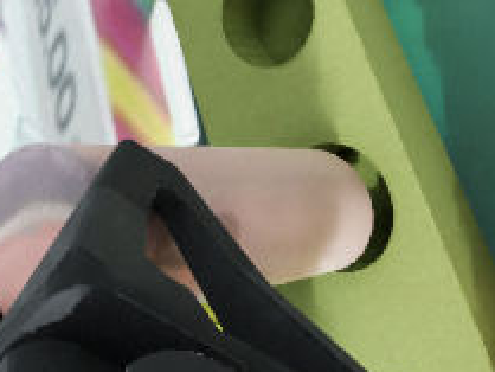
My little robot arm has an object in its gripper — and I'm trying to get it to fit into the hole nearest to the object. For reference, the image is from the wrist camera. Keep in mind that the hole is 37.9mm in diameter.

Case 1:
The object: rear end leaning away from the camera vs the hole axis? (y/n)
No

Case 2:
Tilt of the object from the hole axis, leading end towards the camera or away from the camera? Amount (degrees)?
Away, 9 degrees

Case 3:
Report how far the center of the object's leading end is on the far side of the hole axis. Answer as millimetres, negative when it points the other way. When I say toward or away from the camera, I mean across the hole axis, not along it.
3

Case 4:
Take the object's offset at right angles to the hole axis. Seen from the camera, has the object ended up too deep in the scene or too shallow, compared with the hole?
Too deep

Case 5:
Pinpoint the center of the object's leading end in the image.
[316, 209]

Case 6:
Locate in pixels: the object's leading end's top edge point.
[306, 149]

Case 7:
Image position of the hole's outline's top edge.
[323, 143]

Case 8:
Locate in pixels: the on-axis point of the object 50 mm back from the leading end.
[235, 217]

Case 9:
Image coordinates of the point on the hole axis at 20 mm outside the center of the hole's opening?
[297, 209]

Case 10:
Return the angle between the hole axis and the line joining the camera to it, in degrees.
32 degrees

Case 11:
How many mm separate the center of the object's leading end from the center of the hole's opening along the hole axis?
5 mm

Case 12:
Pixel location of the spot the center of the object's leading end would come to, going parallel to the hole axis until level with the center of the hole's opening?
[325, 208]

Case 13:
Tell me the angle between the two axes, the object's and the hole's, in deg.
9 degrees
